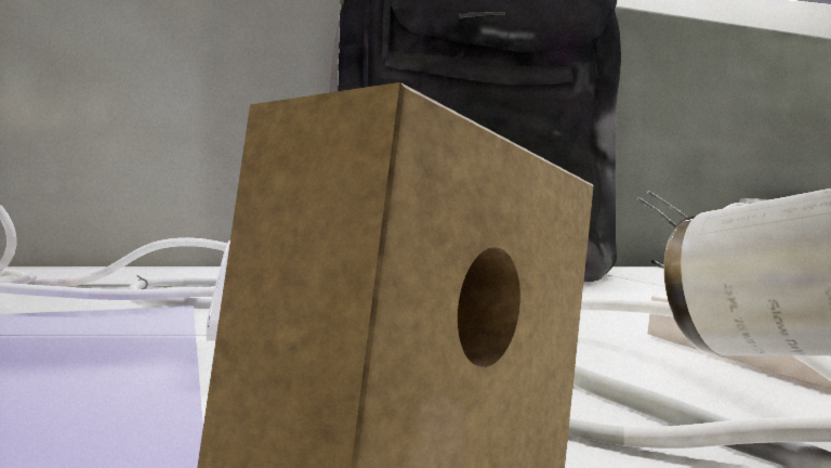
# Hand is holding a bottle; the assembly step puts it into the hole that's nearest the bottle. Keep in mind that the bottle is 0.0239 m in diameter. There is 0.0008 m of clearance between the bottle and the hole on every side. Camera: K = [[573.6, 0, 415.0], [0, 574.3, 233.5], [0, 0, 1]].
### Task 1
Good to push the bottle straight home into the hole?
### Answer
Not yet. Tilt the bottle's back end 10 degrees down in the image and 15 degrees farther from the camera, pivoting on its leading end. Shift the bottle 9 mm down in the image. Then push it straight in.

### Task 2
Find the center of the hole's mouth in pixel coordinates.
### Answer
(491, 307)

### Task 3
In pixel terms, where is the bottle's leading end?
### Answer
(695, 284)

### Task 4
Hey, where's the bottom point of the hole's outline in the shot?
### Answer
(484, 367)

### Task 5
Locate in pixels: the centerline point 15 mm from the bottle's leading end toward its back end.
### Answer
(793, 275)

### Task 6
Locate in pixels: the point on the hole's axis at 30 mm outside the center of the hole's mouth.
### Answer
(634, 328)

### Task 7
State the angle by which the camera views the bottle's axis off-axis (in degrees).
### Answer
64 degrees

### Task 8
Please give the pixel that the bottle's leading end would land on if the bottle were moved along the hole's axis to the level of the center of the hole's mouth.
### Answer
(496, 265)

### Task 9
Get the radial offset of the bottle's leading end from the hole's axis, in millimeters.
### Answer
9 mm
